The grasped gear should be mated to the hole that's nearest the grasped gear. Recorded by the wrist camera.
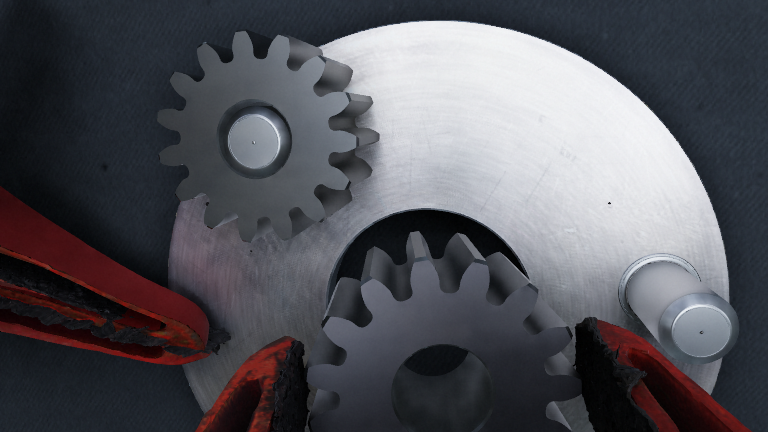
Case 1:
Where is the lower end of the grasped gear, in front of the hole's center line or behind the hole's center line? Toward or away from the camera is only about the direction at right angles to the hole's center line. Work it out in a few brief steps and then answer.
Leading end at (431, 338), hole at (427, 311)
Gap along the axis ≈ 29.4 mm
Pushed straight in, it lands at (440, 292)
Its miss has a component of 21.4 px toward the viewer
Scale that way ≈ 3.9 px/mm
Offset = 21.4 / 3.9 = 5.5 mm
Answer: In front
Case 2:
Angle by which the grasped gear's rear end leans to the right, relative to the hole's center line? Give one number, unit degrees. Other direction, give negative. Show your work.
Leading end at (431, 338)
20 mm back along its center line: (440, 380)
If it were straight, that would be at (422, 385)
The difference has a component of 16.4 px to the right
At about 6.31 px/mm, that's 16.4 / 6.31 = 2.6 mm
Its rear end leans asin(2.6 / 20) = 7° that way, so its leading end points to the left
Answer: +7
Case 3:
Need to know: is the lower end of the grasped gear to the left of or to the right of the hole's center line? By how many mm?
Right, 2.2 mm
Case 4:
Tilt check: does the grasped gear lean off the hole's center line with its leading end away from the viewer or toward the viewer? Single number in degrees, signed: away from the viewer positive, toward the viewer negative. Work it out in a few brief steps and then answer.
Leading end at (431, 338)
20 mm back along its center line: (440, 380)
If it were straight, that would be at (422, 385)
The difference has a component of 8.7 px toward the viewer
At about 5.79 px/mm, that's 8.7 / 5.79 = 1.5 mm
Its rear end leans asin(1.5 / 20) = 4° that way, so its leading end points away from the viewer
Answer: +4
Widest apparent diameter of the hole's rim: 208 px
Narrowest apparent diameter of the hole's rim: 193 px
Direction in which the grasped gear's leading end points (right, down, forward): [0.01, -0.13, 0.99]
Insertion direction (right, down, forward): [0.16, -0.17, 0.97]
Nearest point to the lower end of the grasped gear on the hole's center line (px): (414, 361)
